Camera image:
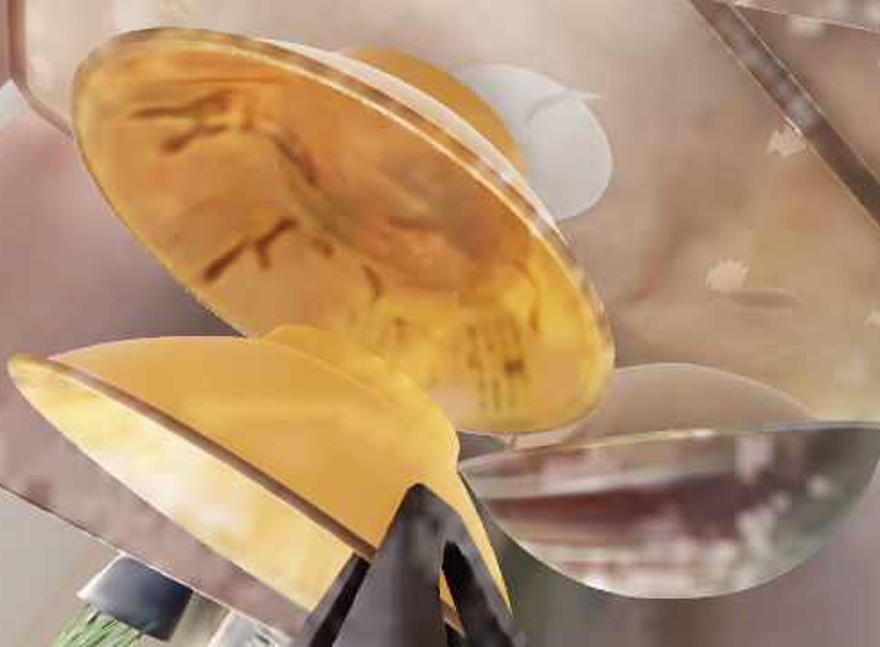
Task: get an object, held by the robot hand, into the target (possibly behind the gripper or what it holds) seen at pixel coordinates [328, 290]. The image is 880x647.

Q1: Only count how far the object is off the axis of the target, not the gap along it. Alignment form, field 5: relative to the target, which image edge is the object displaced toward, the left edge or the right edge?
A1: Right edge

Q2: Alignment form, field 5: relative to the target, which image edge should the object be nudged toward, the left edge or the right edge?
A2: Left edge

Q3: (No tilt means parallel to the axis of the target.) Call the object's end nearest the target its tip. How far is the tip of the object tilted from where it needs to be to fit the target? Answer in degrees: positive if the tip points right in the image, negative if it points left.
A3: +5°

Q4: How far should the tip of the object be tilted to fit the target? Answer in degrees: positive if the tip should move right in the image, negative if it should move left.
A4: -5°

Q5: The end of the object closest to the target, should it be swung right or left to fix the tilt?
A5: It should be swung left.

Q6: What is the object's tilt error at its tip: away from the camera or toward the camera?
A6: The tip is off by 3° away from the camera.
